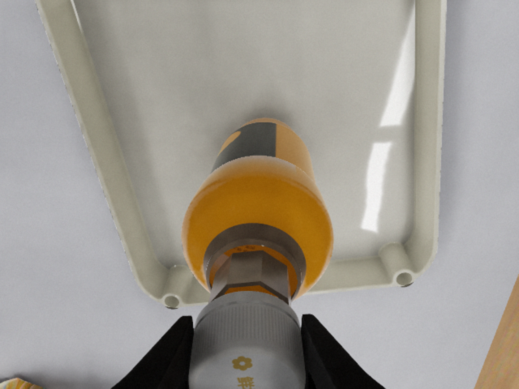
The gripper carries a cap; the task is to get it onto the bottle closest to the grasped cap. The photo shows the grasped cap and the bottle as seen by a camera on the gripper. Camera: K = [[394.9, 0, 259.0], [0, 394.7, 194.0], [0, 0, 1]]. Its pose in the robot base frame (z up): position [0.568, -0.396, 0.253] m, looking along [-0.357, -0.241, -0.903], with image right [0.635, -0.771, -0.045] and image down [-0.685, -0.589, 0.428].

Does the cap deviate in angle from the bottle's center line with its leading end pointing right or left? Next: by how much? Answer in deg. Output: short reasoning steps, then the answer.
Leading end at x=247, y=330
10 mm back along its center line: x=247, y=359
If it were straight, that would be at x=244, y=357
The difference has a component of 2.7 px right
At about 3.67 px/mm, that's 2.7 / 3.67 = 0.7 mm
Its tail end leans asin(0.7 / 10) = 4° that way, so its leading end points left
Answer: left, 4 degrees
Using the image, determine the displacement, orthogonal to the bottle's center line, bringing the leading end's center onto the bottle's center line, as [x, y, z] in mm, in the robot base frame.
[2.6, 1.4, 0.0]
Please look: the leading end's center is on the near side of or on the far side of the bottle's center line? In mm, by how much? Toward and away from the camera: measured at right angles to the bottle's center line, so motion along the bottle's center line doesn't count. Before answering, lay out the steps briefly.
Leading end at x=247, y=330, bottle at x=250, y=314
Gap along the axis ≈ 3.5 mm
Pushed straight on, it lands at x=248, y=322
Its miss has a component of 7.4 px to the far side
Scale that way ≈ 2.54 px/mm
Offset = 7.4 / 2.54 = 2.9 mm
Answer: far side, 2.9 mm
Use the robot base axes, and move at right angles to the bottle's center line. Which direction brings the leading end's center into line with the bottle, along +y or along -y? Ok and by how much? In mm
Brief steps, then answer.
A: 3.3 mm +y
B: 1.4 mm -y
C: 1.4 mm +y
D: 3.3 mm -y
Move right ≈ 0.3 mm, along [0.57, -0.82, 0.00]
Move to the far side ≈ -2.9 mm, along [-0.82, -0.57, 0.00]
y: 0.3 × -0.82 + -2.9 × -0.57 = 1.4 mm
Answer: C
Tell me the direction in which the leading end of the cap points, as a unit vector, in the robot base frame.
[-0.01, 0.08, -1.00]
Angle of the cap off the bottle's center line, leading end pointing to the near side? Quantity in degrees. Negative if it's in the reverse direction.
+2
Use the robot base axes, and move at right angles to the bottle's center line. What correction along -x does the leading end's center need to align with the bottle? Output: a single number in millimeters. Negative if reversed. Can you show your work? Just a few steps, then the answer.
Move right ≈ 0.3 mm, along [0.57, -0.82, 0.00]
Move to the far side ≈ -2.9 mm, along [-0.82, -0.57, 0.00]
x: 0.3 × 0.57 + -2.9 × -0.82 = 2.5 mm
Answer: -2.5
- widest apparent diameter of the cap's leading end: 106 px
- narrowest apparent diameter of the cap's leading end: 76 px
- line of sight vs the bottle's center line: 43 degrees
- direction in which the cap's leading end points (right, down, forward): [-0.02, -0.47, 0.88]
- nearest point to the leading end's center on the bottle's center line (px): x=249, y=323
